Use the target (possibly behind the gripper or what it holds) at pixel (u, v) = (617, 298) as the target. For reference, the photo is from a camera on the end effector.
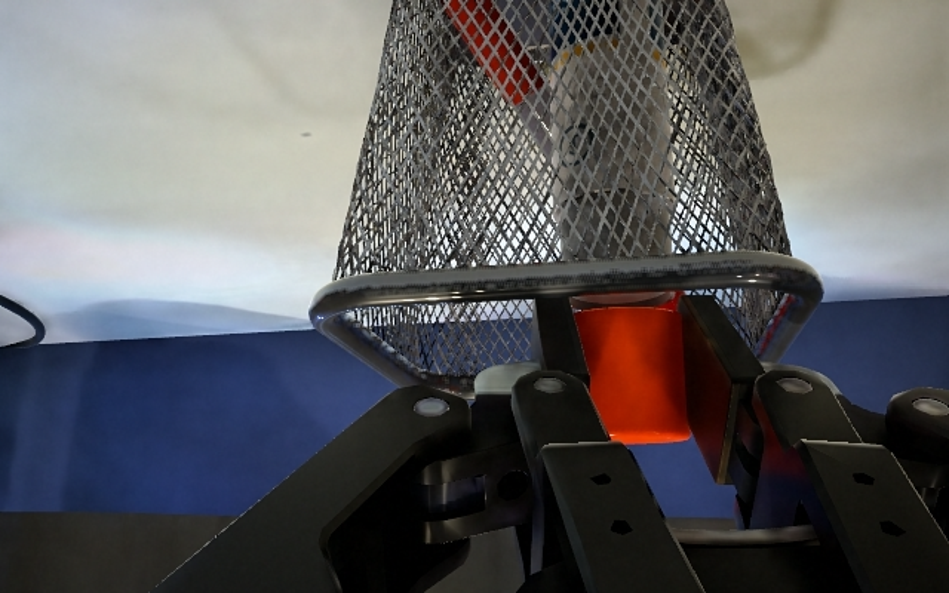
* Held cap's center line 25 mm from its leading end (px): (623, 439)
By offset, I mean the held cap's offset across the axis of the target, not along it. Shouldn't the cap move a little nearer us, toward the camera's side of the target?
Yes
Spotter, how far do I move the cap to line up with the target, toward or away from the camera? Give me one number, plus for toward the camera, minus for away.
+1.7 mm
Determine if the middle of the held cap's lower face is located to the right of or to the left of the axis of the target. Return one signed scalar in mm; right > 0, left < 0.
-0.1
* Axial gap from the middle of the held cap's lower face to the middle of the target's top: 4.4 mm
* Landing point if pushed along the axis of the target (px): (617, 300)
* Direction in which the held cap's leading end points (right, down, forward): [0.00, -0.97, 0.23]
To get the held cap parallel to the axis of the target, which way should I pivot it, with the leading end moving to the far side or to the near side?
Far side
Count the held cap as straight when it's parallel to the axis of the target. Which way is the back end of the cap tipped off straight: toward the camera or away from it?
The back end is tipped away from the camera.
